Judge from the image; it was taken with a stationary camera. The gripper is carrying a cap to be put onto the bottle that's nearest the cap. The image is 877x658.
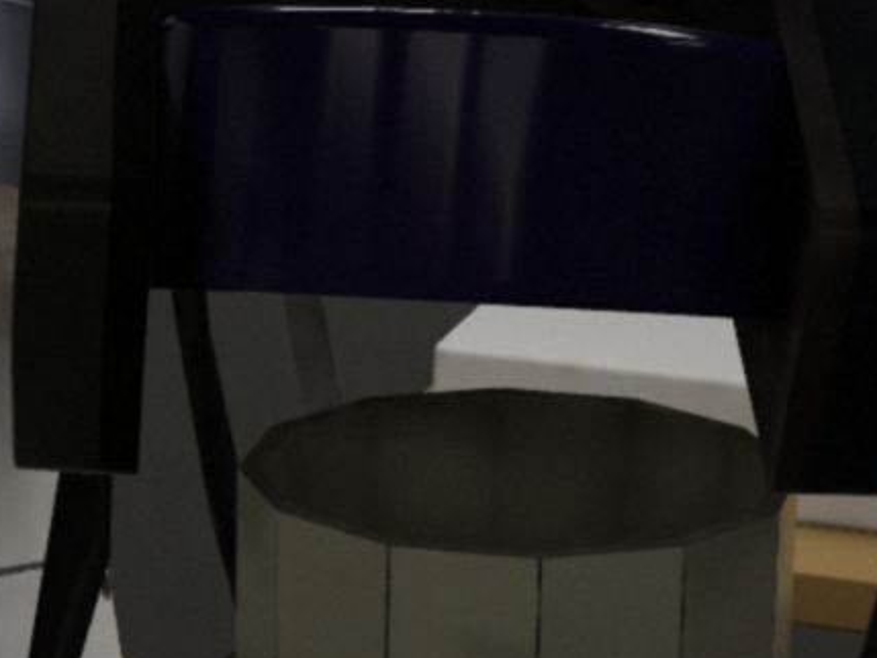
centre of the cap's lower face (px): (450, 307)
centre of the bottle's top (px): (519, 466)
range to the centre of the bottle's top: 27.0 cm
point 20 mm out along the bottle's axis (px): (528, 157)
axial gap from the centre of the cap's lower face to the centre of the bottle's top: 11.5 mm
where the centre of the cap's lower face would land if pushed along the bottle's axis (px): (446, 486)
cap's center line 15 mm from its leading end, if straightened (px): (455, 67)
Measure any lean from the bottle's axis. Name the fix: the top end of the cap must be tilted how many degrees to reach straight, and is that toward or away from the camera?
15 degrees toward the camera
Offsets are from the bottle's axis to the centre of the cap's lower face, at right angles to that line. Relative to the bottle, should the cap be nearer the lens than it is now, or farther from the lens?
Farther
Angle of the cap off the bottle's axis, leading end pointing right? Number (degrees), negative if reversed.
-1
